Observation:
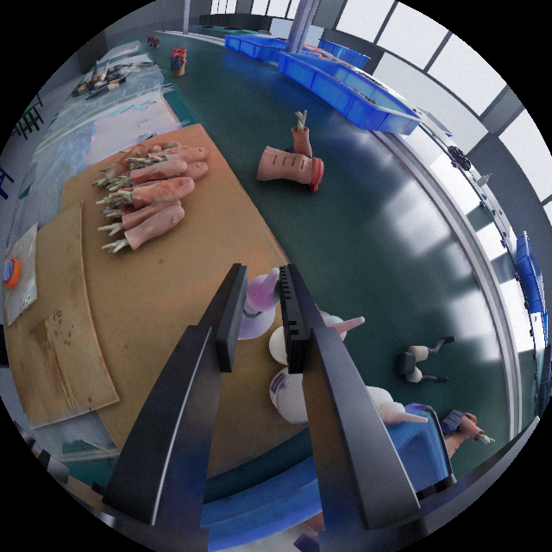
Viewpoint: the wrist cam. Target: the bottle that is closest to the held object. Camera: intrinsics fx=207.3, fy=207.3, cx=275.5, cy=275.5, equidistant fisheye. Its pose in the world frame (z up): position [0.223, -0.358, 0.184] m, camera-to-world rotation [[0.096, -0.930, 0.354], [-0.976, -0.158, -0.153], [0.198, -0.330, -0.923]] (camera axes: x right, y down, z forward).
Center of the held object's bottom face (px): (262, 296)
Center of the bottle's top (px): (252, 304)
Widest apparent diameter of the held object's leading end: 33 px
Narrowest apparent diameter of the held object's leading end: 31 px
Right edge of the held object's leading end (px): (279, 296)
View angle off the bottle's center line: 12.5°
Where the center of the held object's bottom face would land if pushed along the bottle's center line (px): (262, 296)
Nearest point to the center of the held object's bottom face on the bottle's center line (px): (252, 304)
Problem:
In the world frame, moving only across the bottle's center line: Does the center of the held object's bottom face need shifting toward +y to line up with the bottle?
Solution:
Yes
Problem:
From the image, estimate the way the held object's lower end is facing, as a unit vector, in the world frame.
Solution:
[-0.01, -0.02, -1.00]
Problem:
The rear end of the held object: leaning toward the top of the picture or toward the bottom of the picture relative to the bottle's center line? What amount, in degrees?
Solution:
0.7° up
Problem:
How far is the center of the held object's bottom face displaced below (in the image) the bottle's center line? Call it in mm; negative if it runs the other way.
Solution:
-4.5
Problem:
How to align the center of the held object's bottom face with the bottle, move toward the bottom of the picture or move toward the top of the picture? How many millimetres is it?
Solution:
4.5 mm down
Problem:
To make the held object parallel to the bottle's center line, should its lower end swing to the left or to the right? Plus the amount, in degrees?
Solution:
1.2° left
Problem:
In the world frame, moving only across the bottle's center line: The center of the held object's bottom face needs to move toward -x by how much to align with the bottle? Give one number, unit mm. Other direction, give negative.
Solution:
5.0
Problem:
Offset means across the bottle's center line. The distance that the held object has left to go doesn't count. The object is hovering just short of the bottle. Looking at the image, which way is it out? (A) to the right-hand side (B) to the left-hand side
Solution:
A
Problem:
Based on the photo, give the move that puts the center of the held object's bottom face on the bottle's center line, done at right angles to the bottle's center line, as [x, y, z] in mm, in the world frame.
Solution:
[-5.0, 4.6, 0.0]
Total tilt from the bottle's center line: 1.4°
